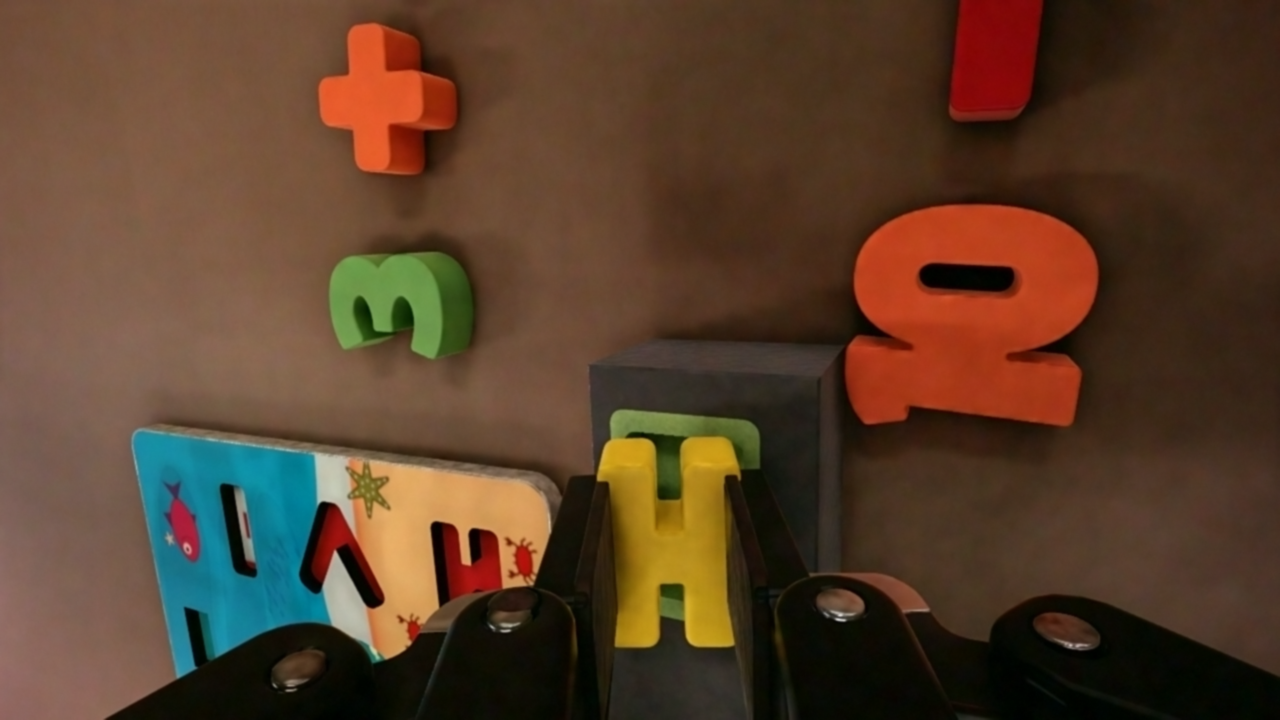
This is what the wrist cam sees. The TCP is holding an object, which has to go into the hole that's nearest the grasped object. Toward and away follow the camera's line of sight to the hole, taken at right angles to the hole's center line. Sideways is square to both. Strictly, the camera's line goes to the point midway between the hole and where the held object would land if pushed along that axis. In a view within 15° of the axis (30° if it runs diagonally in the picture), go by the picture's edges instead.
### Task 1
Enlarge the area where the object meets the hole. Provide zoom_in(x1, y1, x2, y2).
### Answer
zoom_in(460, 270, 830, 640)
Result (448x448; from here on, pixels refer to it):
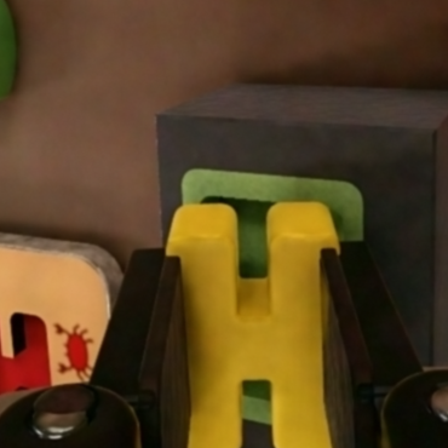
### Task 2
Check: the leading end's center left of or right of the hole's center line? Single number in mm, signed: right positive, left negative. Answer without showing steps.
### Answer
-2
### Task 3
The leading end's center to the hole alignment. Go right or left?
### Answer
right
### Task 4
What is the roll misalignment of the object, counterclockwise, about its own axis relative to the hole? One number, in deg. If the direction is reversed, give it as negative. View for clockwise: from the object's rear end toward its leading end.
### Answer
-1
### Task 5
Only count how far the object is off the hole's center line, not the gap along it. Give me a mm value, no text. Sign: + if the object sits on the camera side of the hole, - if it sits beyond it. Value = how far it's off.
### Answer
2
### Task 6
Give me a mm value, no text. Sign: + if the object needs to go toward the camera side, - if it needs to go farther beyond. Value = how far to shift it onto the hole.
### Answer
-2
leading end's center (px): (254, 306)
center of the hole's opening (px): (270, 304)
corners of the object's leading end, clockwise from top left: (173, 203), (330, 200), (330, 403), (183, 405)
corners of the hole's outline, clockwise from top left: (198, 194), (343, 208), (344, 416), (207, 387)
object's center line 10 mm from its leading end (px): (255, 340)
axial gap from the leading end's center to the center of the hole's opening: 6 mm
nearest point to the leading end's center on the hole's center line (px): (256, 320)
